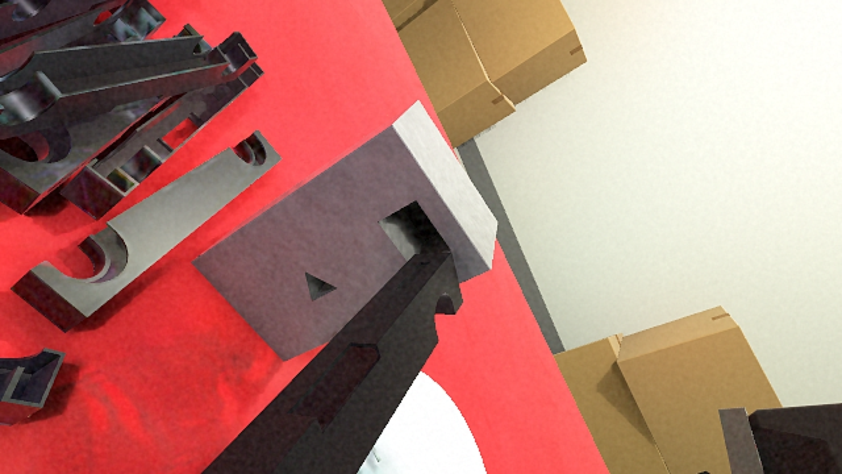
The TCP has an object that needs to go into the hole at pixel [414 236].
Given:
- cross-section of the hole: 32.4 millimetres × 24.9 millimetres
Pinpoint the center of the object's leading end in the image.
(439, 278)
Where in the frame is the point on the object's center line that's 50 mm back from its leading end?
(396, 332)
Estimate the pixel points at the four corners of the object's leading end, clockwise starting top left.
(414, 254), (451, 252), (463, 302), (427, 302)
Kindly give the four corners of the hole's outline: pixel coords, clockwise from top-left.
(377, 222), (416, 200), (451, 250), (413, 269)
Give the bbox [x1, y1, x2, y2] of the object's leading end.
[414, 252, 463, 302]
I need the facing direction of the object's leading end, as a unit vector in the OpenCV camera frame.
[0.40, -0.39, 0.83]
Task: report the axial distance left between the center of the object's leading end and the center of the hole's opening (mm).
5 mm
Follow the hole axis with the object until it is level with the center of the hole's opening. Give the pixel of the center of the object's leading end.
(440, 273)
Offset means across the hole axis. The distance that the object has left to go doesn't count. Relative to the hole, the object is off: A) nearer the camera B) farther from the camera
B
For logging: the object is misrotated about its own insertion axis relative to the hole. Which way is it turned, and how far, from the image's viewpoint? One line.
clockwise 19 degrees
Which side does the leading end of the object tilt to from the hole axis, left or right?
Right
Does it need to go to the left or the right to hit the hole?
left
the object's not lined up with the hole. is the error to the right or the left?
to the right
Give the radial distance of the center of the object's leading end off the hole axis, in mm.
25 mm
